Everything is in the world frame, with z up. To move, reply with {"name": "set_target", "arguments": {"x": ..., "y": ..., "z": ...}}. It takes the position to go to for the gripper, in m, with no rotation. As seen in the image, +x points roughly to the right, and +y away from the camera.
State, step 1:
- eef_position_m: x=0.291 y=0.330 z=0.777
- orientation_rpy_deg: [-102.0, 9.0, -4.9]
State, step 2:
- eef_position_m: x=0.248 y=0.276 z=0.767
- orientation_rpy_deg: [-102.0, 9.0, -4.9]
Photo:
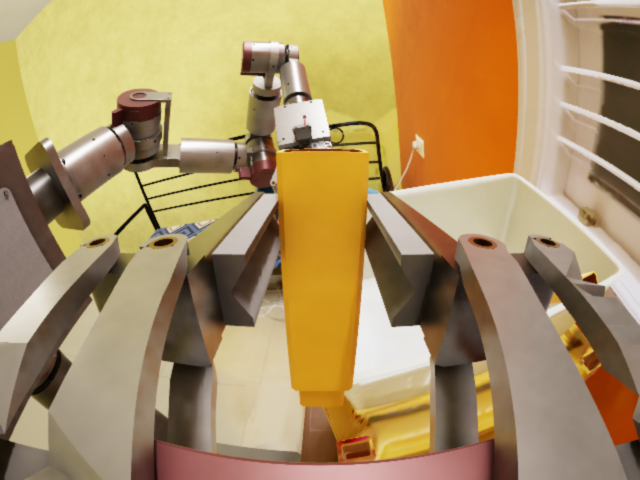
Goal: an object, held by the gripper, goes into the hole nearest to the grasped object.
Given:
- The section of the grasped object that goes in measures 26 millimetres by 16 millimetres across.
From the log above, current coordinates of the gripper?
x=0.248 y=0.276 z=0.767

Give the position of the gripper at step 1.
x=0.291 y=0.330 z=0.777

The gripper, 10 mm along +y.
{"name": "set_target", "arguments": {"x": 0.248, "y": 0.286, "z": 0.767}}
